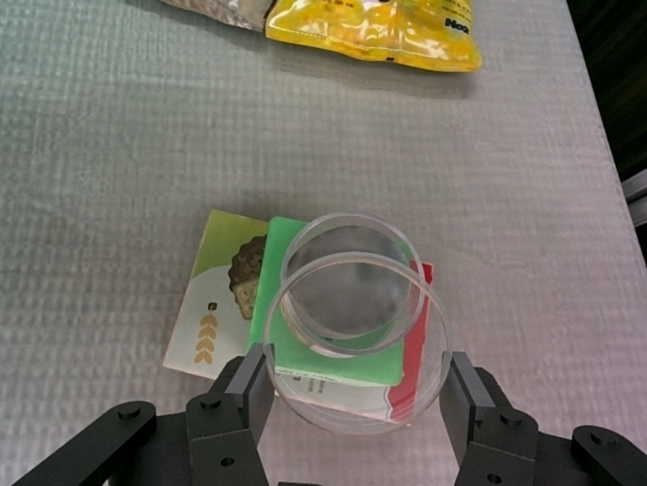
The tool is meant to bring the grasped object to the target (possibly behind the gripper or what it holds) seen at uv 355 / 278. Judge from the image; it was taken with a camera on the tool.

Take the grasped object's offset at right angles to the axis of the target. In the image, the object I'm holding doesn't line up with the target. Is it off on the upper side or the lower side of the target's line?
lower
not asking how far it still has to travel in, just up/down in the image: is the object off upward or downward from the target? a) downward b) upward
a
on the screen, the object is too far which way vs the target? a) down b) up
a
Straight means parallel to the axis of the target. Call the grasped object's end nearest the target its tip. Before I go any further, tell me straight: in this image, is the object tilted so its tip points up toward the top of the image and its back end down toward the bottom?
No
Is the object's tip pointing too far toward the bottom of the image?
Yes
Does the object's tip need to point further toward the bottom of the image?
No
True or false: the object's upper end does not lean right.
true
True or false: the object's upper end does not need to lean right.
false
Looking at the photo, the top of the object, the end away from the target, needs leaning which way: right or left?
right
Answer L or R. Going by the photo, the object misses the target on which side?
L
